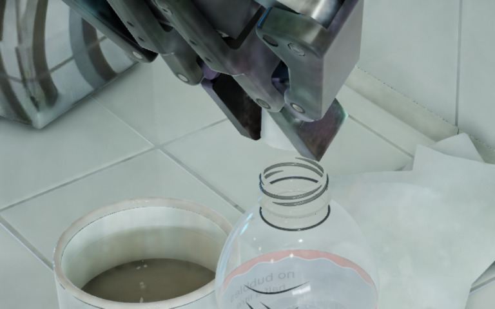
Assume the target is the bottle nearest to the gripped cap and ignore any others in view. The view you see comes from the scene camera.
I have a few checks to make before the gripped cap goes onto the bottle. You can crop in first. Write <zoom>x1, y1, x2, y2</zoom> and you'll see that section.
<zoom>220, 70, 360, 210</zoom>
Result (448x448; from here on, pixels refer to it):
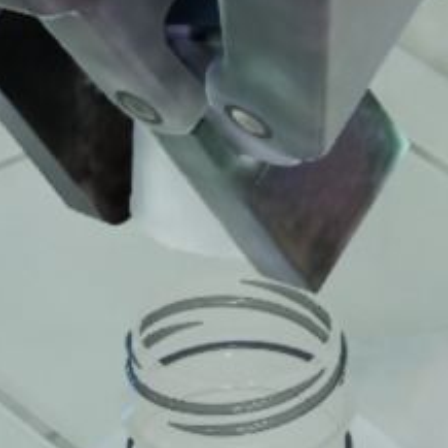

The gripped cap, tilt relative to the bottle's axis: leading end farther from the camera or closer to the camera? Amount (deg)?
Closer, 8°

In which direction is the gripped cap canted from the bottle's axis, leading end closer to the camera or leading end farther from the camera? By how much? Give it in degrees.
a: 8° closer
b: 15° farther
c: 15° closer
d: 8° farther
a

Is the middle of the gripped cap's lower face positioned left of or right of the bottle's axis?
Right

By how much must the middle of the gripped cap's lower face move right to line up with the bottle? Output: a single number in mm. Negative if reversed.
-1.4

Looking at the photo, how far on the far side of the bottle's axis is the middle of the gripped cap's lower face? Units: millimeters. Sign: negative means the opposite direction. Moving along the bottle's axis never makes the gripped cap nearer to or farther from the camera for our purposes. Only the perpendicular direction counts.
4.3

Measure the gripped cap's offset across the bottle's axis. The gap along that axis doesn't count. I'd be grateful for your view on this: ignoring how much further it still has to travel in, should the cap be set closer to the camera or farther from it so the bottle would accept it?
closer

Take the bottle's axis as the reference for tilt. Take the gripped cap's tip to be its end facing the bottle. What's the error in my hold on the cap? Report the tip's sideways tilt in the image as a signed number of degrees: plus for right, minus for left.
-2°

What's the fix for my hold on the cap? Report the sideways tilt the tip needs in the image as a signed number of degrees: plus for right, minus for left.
2°
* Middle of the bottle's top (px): [235, 326]
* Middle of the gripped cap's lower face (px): [243, 211]
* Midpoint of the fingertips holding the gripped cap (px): [238, 184]
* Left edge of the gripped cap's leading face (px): [130, 211]
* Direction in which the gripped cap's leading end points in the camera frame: [0.00, 0.90, 0.43]
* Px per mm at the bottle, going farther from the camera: 4.8
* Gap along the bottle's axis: 12.7 mm
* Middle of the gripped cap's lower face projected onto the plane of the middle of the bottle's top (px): [246, 305]
